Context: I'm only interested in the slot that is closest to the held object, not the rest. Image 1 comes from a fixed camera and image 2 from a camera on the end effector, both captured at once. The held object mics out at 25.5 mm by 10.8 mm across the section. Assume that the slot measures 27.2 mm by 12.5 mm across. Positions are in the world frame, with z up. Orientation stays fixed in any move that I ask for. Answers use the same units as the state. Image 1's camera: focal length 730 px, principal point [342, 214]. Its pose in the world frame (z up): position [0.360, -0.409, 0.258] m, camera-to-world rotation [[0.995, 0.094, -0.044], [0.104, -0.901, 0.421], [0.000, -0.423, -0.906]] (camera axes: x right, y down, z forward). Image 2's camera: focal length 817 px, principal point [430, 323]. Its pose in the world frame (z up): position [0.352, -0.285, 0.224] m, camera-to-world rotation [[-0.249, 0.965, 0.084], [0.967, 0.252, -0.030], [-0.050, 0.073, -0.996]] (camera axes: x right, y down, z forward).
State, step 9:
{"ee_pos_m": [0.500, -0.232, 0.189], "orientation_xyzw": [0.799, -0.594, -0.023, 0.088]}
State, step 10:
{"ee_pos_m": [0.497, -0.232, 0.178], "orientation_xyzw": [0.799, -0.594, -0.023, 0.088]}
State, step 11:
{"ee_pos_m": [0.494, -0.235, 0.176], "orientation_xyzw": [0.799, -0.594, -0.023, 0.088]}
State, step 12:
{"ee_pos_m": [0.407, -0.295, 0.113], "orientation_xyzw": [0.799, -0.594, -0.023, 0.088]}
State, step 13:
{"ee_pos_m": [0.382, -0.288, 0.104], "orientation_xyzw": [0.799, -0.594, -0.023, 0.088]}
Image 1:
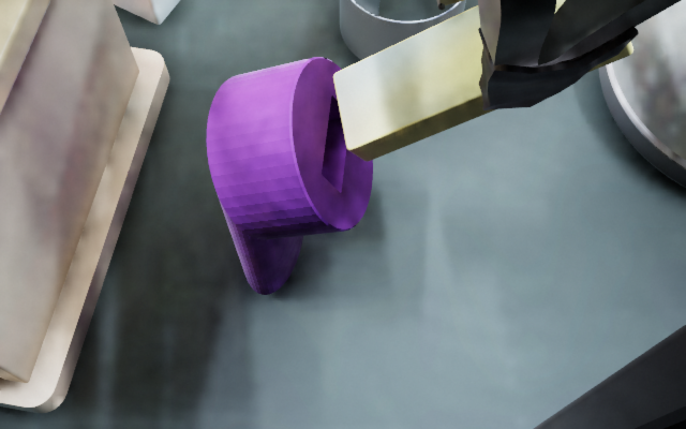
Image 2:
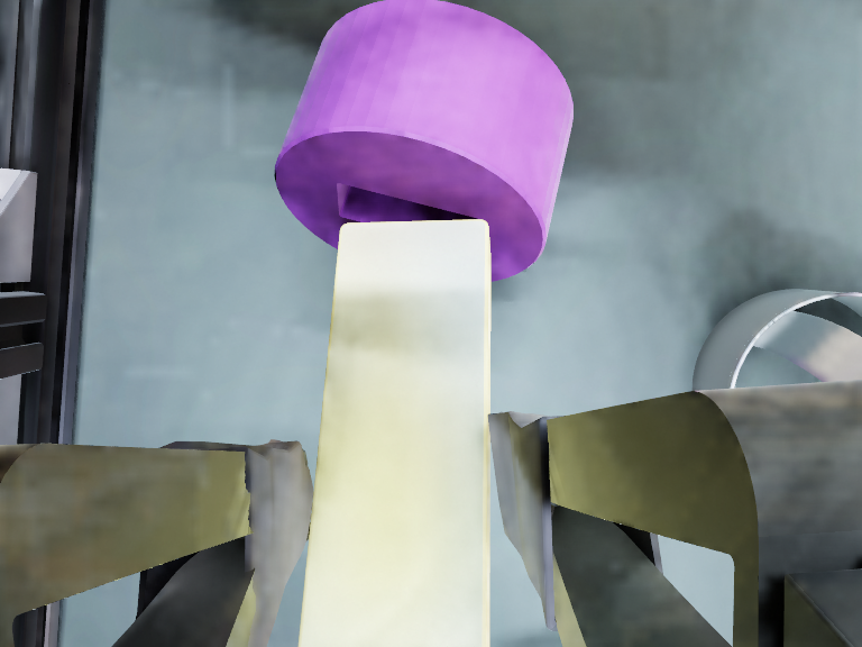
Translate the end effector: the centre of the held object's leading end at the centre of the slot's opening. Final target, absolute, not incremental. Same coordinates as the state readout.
[0.379, -0.291, 0.095]
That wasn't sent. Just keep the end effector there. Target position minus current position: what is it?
[0.000, 0.000, 0.000]
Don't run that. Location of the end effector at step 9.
[0.500, -0.232, 0.189]
